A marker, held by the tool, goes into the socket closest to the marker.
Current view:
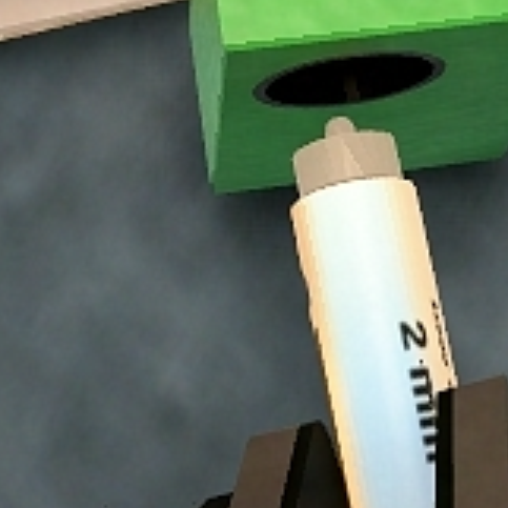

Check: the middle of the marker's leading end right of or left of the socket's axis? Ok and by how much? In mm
Left, 1.9 mm

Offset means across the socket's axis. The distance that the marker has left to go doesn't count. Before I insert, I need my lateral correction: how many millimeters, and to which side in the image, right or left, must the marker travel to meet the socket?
1.9 mm, right

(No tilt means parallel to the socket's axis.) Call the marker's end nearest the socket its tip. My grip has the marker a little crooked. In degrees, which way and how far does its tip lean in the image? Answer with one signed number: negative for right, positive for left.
3°

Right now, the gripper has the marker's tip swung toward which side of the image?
Left

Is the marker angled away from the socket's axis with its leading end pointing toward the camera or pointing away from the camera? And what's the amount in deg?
Away, 4°

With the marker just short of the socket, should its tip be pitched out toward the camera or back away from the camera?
Out toward the camera

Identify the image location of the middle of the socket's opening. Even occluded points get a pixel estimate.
(350, 80)

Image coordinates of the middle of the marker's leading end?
(337, 117)

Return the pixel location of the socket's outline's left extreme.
(265, 93)

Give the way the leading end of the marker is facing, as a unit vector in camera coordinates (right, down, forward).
[-0.21, -0.93, 0.29]

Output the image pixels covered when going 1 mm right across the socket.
9.4

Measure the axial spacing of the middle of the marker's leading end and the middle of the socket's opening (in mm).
3.7 mm

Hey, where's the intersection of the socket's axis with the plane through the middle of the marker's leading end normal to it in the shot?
(355, 114)

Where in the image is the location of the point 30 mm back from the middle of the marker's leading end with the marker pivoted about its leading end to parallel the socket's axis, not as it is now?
(379, 399)

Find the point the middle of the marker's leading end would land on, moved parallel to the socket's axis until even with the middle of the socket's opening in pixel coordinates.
(332, 84)
